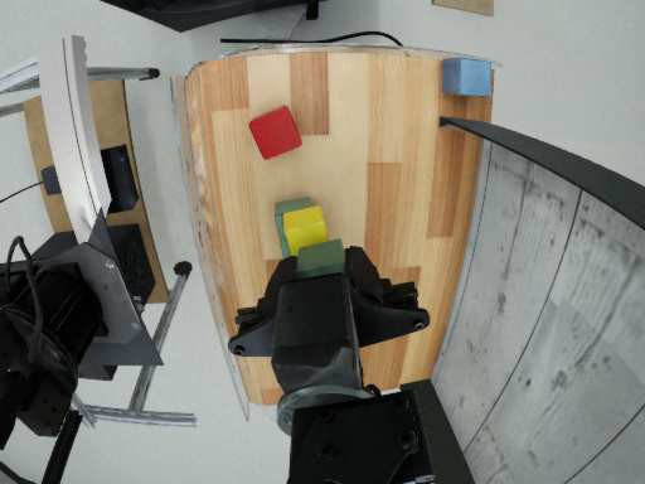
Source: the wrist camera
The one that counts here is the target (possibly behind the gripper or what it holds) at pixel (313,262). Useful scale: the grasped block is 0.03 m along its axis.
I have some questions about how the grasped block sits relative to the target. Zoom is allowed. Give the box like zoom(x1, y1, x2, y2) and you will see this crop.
zoom(250, 170, 410, 330)
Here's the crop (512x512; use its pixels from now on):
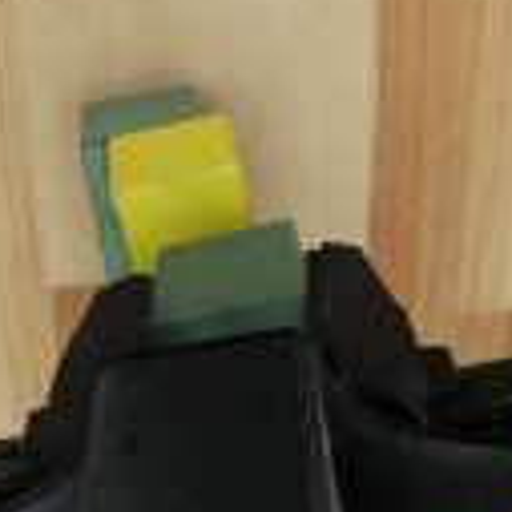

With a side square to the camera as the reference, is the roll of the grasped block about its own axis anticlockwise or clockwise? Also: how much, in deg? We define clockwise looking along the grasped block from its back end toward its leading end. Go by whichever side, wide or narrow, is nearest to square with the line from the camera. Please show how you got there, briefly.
Across its leading end, its midline runs from (174, 306) to (309, 275)
Square to the camera, that would run from (171, 293) to (311, 288)
So it's rolled about 13° anticlockwise
So: anticlockwise, 13°

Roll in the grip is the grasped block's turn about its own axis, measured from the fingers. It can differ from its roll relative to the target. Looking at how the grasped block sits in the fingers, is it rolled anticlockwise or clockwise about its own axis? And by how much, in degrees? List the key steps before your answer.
Across its leading end, its midline runs from (174, 306) to (309, 275)
Square in the fingers, that would run from (173, 302) to (310, 279)
So it's rolled about 4° anticlockwise
So: anticlockwise, 4°

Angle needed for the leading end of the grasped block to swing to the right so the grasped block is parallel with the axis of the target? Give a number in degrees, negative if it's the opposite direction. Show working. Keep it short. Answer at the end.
Leading end at (241, 290)
10 mm back along its center line: (242, 316)
If it were straight, that would be at (247, 316)
The difference has a component of 5.3 px to the left
At about 4.97 px/mm, that's 5.3 / 4.97 = 1.1 mm
Its back end leans asin(1.1 / 10) = 6° that way, so its leading end points to the right
So: -6

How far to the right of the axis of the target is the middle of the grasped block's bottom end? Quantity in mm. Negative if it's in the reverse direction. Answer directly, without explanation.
+7.9

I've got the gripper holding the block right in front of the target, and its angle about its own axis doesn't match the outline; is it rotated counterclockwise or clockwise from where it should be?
It's rotated 3° counterclockwise from where it should be.

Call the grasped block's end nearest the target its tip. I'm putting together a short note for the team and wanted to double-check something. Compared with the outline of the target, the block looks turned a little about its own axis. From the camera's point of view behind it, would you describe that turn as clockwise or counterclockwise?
Counterclockwise

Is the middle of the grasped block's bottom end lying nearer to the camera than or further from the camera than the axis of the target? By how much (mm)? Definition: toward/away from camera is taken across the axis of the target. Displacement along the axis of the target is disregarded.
nearer, 4.6 mm

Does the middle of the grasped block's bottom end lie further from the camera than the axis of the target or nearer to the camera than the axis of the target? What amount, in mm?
nearer, 4.6 mm

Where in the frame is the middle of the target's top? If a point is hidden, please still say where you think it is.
(204, 296)

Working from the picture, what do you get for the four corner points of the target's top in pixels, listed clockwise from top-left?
(108, 191), (242, 160), (289, 388), (172, 415)

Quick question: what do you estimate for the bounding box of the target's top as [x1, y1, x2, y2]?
[108, 160, 289, 415]

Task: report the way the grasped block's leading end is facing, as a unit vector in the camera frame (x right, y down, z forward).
[-0.01, -0.47, 0.88]

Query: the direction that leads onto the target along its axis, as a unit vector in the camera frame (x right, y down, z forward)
[-0.12, -0.46, 0.88]

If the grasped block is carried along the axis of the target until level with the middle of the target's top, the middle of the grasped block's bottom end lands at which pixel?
(236, 271)
